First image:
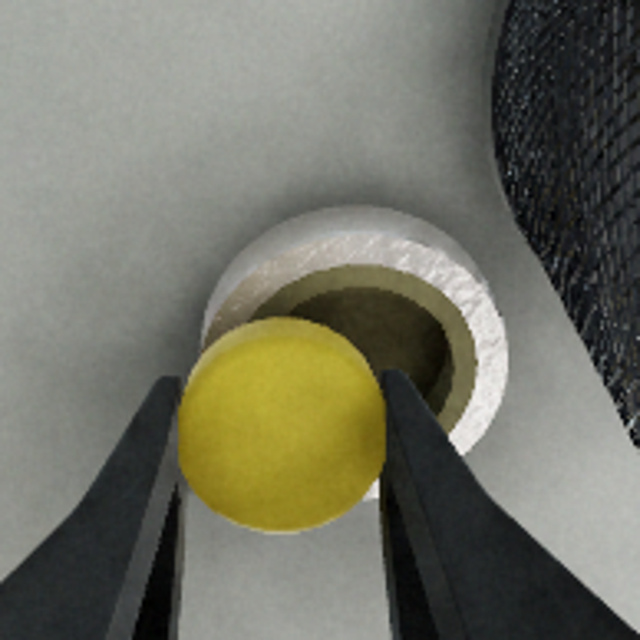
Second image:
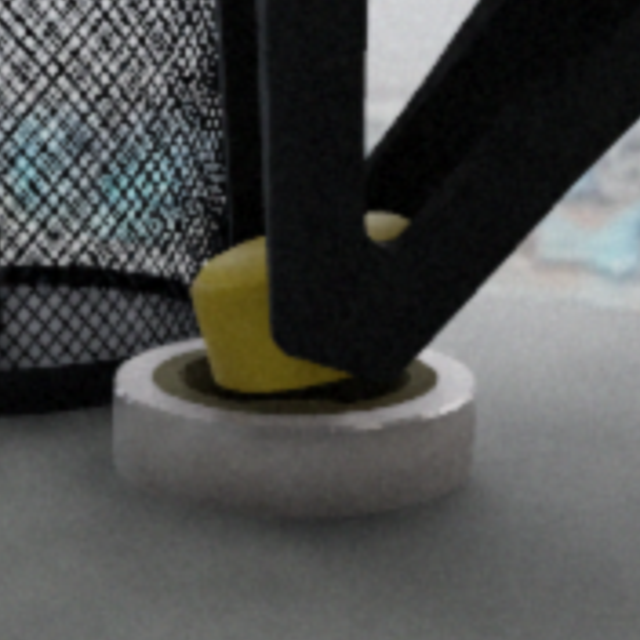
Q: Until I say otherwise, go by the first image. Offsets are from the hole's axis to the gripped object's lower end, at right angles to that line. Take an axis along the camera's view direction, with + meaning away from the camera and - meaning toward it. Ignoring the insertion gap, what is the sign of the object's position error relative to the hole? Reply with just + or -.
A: +
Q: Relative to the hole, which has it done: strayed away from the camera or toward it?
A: away
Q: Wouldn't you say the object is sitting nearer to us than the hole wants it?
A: No
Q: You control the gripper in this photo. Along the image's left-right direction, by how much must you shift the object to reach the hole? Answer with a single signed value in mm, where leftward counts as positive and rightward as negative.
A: -11.1 mm
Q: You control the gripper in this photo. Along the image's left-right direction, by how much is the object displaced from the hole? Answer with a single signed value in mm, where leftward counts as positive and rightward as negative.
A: +11.1 mm
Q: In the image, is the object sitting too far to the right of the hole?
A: No
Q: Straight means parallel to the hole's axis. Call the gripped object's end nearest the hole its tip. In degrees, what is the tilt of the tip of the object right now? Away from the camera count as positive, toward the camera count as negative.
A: +15°
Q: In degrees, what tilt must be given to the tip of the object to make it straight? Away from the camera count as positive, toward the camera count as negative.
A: -15°
